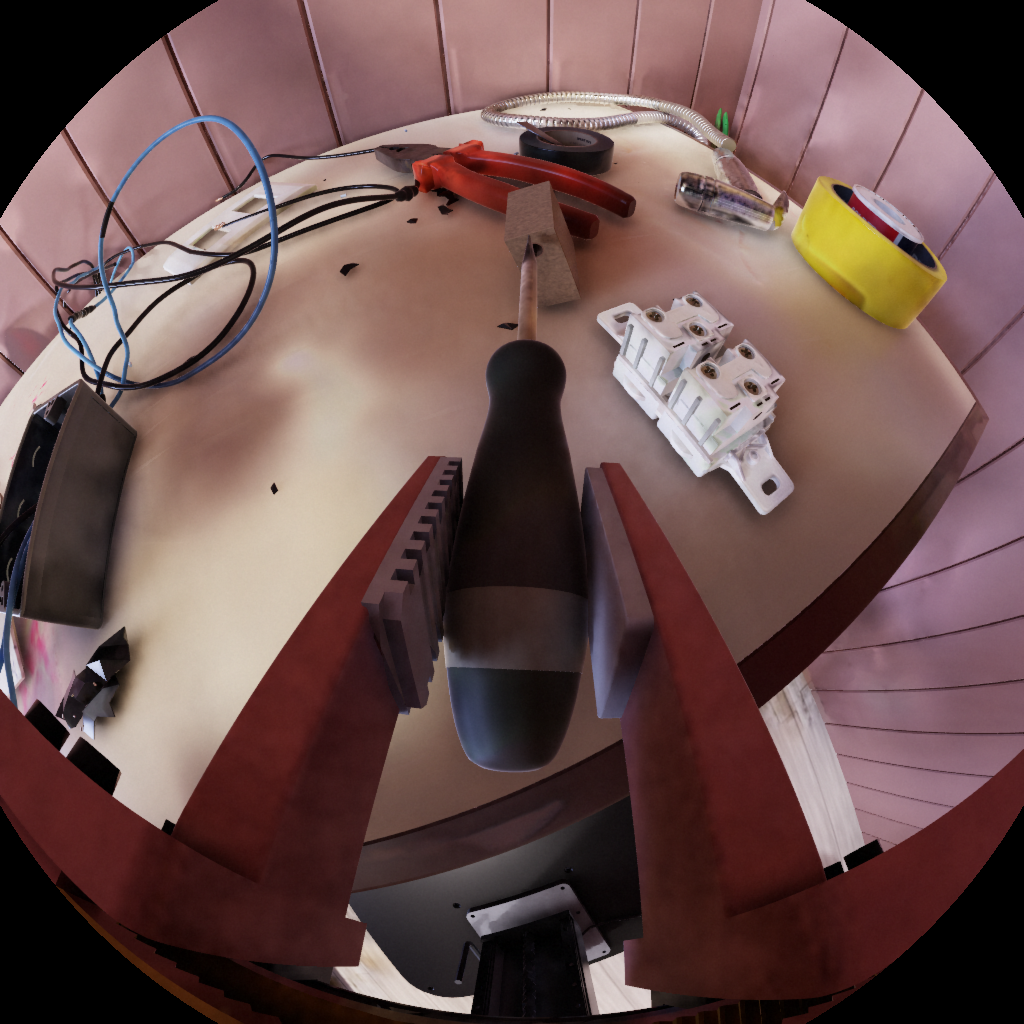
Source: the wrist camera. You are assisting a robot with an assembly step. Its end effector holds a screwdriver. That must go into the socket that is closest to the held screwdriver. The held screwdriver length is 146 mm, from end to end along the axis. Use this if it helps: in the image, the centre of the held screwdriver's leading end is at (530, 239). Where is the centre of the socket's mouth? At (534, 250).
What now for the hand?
Swing the screwdriver's back end 5° away from the viewer, pivoting on its leading end. Move the screwdriver 1 mm to the right and 7 mm away from the viewer. Then guide it straight in.
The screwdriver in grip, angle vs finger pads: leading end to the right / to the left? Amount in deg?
0°
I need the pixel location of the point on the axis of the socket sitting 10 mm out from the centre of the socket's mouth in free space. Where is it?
(534, 265)
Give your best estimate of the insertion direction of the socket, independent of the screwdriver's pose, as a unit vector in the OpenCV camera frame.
[0.03, -0.94, 0.34]
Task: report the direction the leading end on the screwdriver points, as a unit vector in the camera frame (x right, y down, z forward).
[0.05, -0.91, 0.42]
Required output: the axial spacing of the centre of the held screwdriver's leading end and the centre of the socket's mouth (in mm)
3 mm
